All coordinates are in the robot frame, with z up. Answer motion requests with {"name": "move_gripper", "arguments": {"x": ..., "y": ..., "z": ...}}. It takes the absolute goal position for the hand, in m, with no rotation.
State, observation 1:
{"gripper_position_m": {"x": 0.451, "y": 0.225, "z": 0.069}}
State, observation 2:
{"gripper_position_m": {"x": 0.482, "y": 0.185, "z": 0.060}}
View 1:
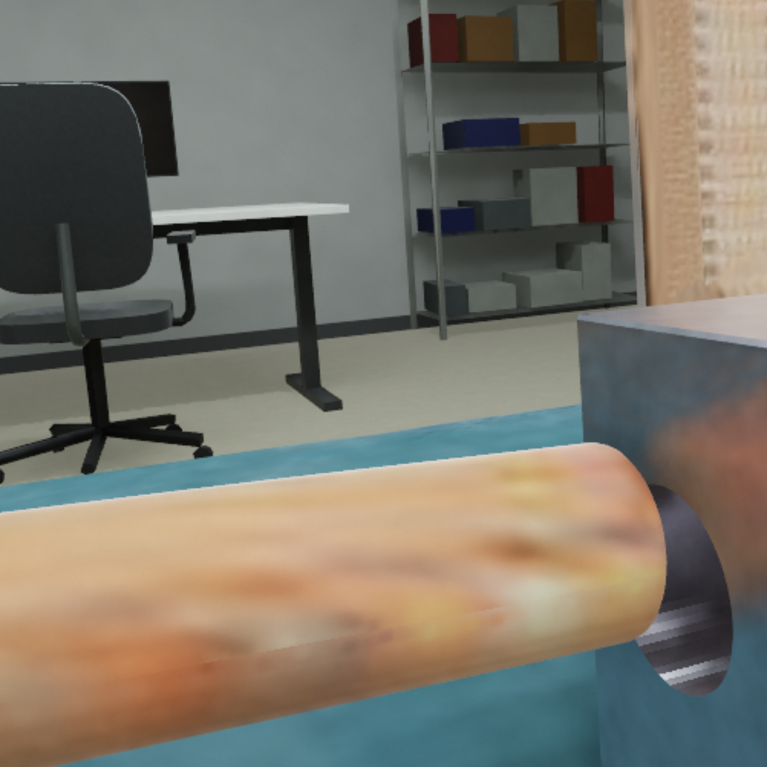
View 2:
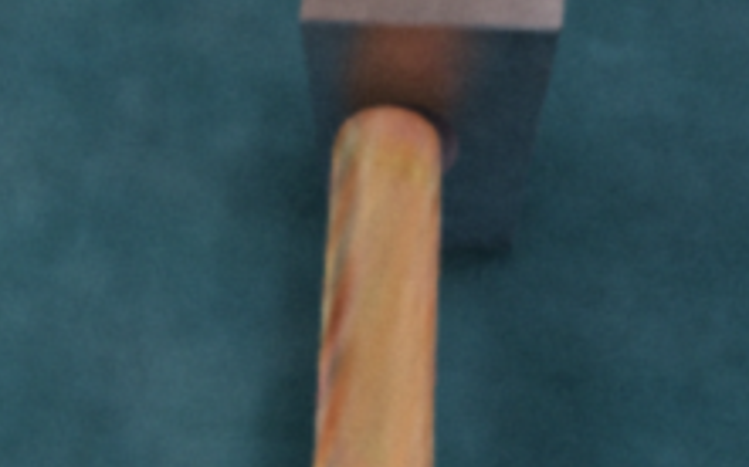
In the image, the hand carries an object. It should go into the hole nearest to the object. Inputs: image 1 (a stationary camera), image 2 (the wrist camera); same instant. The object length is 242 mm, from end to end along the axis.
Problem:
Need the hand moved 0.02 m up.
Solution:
{"name": "move_gripper", "arguments": {"x": 0.482, "y": 0.185, "z": 0.080}}
